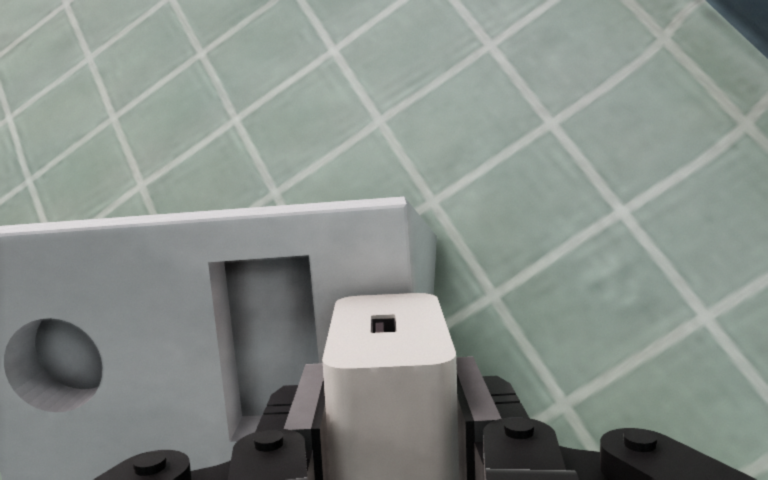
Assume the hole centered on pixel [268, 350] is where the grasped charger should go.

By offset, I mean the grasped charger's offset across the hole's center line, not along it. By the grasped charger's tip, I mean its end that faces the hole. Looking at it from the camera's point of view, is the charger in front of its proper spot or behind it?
behind
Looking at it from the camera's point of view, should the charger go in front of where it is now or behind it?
front
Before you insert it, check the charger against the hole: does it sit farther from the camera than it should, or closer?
Farther
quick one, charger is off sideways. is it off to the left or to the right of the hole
to the right
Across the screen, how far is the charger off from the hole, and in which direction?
33.4 mm to the right
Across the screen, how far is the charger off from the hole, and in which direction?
33.4 mm to the right
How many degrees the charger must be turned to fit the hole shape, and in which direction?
2° counterclockwise
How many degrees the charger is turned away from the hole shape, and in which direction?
2° clockwise
